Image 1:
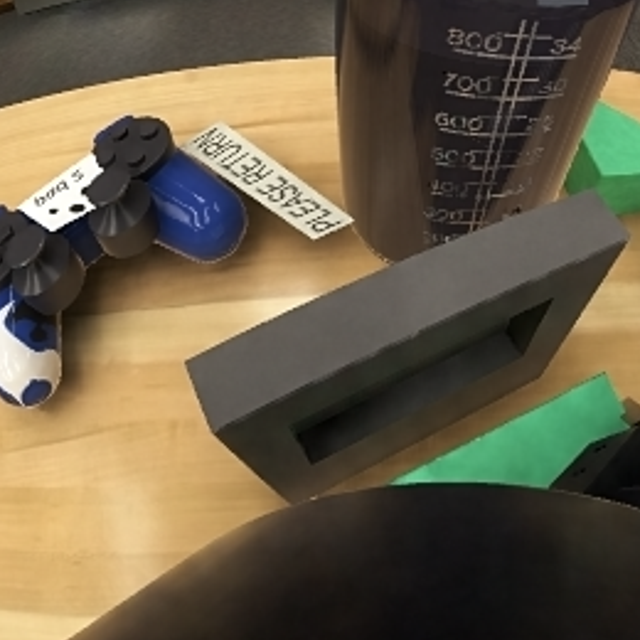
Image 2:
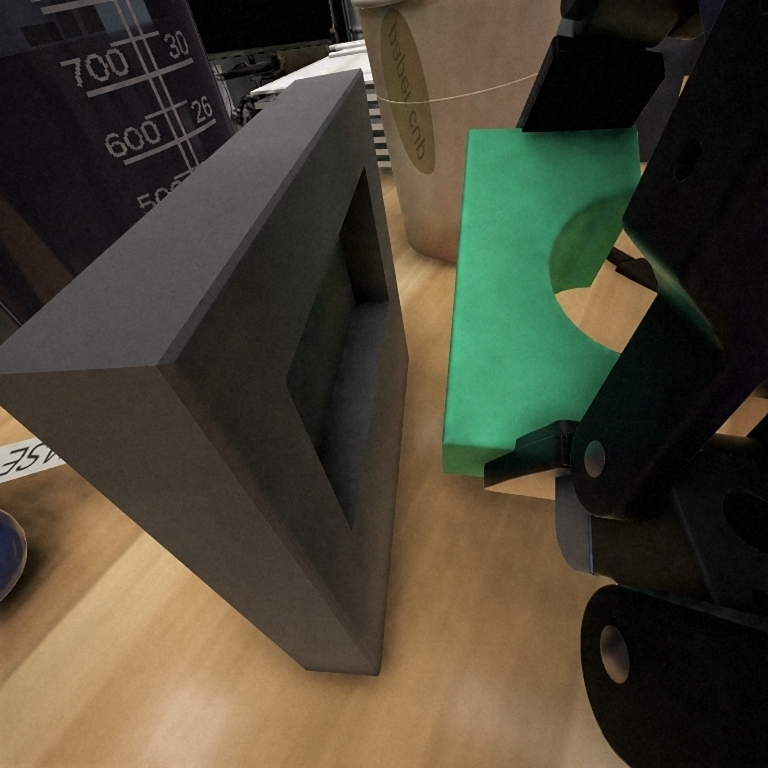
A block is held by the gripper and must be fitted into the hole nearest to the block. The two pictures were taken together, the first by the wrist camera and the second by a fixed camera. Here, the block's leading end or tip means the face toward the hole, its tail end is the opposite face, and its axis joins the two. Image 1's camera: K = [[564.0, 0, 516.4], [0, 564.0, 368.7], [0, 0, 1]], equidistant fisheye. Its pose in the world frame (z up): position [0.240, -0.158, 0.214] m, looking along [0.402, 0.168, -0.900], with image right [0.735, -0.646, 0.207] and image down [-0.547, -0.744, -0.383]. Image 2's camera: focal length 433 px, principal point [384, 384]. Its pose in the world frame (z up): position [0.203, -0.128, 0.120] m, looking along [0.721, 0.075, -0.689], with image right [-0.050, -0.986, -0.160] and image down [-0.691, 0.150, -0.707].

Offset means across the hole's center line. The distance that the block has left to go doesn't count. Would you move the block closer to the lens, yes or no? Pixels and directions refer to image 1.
Yes
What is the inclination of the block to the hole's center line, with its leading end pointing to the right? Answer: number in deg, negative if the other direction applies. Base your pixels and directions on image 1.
5
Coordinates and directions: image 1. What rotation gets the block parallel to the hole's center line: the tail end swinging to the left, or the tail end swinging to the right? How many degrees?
Right, 5°
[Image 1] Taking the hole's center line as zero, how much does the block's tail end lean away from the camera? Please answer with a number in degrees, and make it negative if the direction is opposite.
4
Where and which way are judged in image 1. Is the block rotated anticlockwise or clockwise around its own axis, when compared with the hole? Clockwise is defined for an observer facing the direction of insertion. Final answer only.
Anticlockwise
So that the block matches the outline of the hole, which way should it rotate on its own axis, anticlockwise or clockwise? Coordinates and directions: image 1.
Clockwise
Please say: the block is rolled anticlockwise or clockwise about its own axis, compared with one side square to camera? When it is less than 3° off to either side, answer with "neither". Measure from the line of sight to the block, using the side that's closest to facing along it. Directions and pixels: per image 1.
Anticlockwise
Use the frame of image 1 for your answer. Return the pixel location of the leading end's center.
[490, 436]
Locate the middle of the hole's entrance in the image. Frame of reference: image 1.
[424, 385]
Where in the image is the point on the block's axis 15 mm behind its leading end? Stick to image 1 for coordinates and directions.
[513, 483]
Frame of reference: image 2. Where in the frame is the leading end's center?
[454, 308]
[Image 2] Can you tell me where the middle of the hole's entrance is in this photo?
[359, 323]
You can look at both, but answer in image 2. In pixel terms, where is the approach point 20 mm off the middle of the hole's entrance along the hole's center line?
[449, 317]
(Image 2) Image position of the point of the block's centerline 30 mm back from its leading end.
[587, 314]
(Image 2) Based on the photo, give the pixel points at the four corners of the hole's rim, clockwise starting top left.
[364, 164], [389, 300], [352, 532], [284, 381]
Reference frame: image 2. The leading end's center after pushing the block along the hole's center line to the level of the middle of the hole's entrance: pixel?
[369, 315]
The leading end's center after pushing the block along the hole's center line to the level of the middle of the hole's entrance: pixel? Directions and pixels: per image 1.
[454, 376]
